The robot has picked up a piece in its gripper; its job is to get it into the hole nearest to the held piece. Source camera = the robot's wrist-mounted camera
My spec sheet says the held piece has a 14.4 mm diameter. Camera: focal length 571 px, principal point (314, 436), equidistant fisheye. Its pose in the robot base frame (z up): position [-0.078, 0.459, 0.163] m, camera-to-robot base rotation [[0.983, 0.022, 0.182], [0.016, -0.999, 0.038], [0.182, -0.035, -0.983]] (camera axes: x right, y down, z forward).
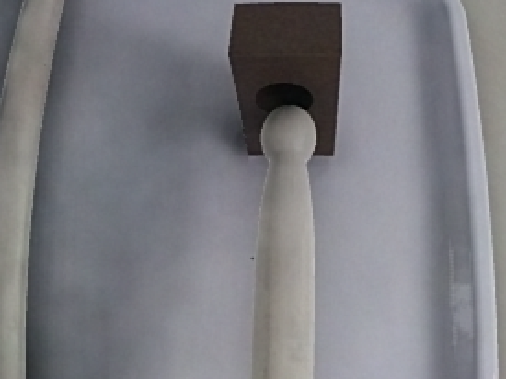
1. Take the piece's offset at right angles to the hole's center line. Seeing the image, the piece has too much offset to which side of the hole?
The right
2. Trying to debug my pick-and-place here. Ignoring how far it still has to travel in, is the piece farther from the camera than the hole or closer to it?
Farther
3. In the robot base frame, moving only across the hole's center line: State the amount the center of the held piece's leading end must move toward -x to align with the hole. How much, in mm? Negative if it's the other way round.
1.9
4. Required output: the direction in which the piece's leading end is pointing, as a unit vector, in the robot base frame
[0.00, 1.00, -0.06]
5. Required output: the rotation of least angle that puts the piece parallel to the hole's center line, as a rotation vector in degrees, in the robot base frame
[4, 0, 0]
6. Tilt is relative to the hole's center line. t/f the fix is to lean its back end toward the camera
false
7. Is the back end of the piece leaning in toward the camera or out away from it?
toward
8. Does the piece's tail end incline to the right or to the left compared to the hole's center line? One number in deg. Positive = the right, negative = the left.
0.2
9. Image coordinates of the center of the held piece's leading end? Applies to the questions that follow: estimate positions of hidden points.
(289, 109)
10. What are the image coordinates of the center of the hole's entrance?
(284, 99)
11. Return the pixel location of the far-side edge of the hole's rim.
(283, 115)
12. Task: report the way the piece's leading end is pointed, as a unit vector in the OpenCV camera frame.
[0.01, -1.00, 0.10]
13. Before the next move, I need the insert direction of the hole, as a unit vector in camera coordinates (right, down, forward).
[0.02, -1.00, 0.04]
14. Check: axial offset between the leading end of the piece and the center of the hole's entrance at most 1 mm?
Yes
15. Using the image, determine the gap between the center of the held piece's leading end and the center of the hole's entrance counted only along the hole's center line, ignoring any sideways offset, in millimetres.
0.8
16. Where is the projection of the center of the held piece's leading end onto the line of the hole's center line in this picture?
(284, 102)
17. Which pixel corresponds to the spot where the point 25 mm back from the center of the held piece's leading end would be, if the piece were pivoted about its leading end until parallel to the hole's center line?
(286, 188)
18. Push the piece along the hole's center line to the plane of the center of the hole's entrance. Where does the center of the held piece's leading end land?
(289, 106)
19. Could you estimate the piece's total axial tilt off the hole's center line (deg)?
3.5
